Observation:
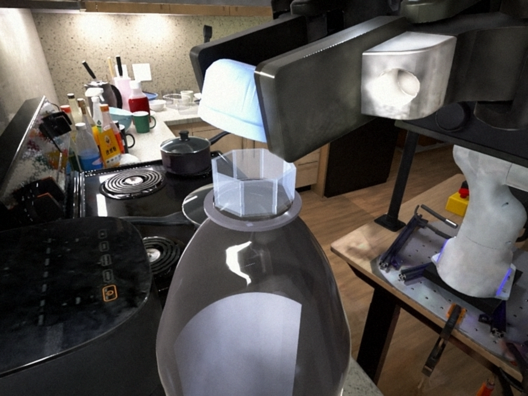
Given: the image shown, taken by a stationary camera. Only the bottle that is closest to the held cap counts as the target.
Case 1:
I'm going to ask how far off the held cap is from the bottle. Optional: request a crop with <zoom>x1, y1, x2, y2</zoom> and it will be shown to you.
<zoom>170, 60, 340, 230</zoom>
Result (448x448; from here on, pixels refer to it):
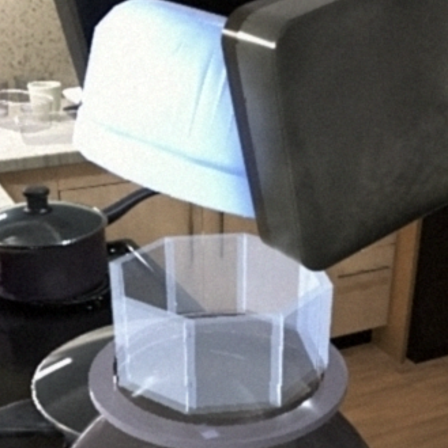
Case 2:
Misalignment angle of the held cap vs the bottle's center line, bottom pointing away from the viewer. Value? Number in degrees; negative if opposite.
-6
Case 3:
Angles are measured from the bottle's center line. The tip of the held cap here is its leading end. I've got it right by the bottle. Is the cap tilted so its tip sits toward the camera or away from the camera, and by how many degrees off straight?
Tip toward the camera, 6°
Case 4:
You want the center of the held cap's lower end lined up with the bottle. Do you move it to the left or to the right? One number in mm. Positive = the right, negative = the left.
-0.9
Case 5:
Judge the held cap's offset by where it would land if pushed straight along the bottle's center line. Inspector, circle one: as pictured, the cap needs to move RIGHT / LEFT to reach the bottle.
Left
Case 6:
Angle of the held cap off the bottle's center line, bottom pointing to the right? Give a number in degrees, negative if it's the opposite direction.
-15
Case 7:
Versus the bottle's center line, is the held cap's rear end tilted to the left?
No
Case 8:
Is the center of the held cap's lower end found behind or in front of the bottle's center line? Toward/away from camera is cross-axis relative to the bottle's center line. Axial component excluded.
In front
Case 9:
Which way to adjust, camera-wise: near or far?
Far.
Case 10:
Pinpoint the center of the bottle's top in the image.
[217, 273]
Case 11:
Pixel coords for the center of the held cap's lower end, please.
[225, 178]
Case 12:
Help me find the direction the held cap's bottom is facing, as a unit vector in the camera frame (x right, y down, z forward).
[-0.26, 0.89, 0.39]
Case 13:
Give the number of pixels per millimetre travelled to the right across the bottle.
8.5
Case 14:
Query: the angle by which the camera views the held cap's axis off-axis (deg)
79°
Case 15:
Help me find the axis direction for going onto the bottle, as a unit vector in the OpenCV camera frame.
[-0.01, 0.87, 0.50]
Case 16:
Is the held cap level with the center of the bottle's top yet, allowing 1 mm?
No
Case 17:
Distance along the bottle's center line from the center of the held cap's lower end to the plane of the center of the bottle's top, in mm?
12.5 mm
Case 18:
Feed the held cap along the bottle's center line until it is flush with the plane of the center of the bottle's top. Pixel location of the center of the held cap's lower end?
[225, 285]
